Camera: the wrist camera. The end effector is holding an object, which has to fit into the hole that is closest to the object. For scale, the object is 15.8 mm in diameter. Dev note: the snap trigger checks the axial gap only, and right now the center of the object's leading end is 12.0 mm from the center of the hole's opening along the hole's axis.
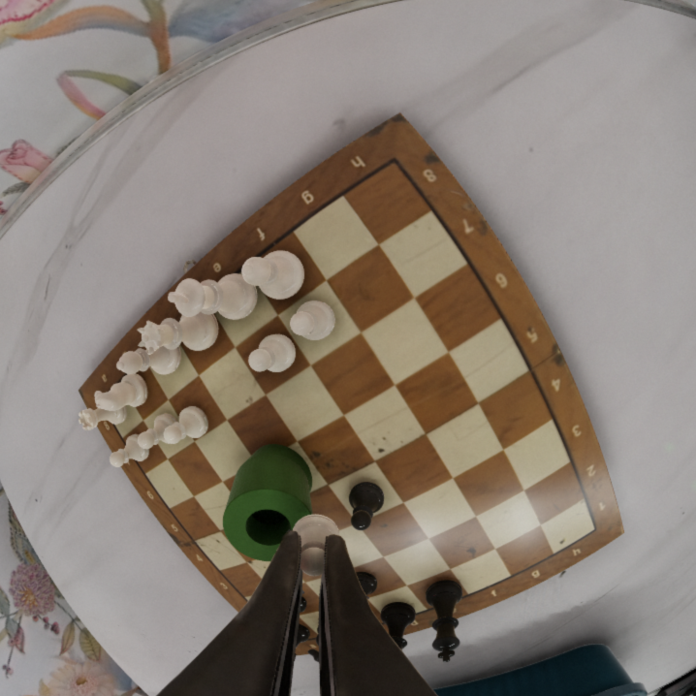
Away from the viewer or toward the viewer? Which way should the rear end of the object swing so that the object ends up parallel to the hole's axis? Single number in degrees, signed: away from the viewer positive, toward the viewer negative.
+13
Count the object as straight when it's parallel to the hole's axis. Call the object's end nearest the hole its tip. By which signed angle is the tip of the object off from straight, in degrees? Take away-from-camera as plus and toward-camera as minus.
+13°
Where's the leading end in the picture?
[315, 535]
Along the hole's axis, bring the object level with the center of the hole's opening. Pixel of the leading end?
[313, 516]
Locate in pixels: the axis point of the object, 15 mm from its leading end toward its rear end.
[314, 554]
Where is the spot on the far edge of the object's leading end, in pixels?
[315, 555]
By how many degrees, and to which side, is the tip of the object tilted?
6° to the right
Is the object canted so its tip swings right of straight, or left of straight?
Right
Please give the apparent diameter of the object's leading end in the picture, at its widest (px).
48
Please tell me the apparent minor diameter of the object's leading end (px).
42
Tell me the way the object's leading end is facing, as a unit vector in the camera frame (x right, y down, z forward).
[-0.03, 0.11, 0.99]
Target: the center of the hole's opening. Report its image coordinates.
[268, 528]
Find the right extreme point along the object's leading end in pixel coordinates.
[339, 535]
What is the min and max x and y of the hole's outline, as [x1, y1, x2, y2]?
[245, 509, 290, 545]
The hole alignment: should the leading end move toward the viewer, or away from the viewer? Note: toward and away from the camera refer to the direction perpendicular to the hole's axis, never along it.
Away
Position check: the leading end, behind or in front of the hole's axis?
In front
